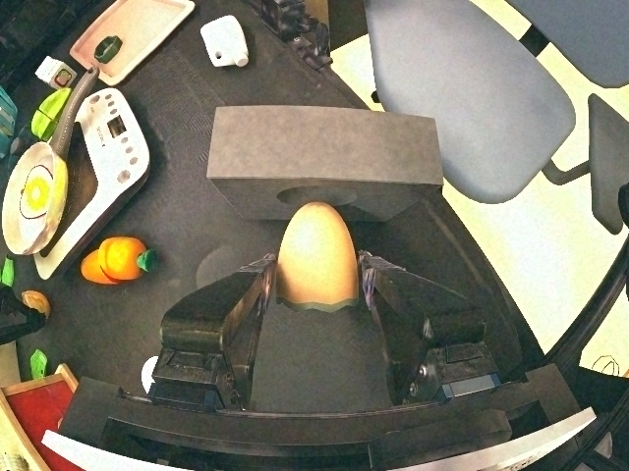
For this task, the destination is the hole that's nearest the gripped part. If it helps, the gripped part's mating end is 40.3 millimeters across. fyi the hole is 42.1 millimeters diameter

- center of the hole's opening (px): [316, 197]
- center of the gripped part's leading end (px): [317, 201]
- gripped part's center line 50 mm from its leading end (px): [317, 298]
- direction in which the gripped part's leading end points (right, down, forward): [0.00, -1.00, -0.03]
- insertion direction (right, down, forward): [0.01, -0.99, 0.14]
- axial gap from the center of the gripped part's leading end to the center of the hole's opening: 0.0035 m
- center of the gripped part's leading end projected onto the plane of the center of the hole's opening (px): [317, 195]
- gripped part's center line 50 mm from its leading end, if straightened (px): [316, 301]

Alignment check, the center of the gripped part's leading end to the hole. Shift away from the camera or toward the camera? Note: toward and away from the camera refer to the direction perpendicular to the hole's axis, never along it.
away

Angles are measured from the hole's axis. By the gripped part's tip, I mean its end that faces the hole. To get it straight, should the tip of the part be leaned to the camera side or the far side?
Lean it 10° to the far side.

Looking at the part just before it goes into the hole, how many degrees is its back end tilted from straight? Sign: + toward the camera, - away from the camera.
-10°
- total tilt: 10 deg
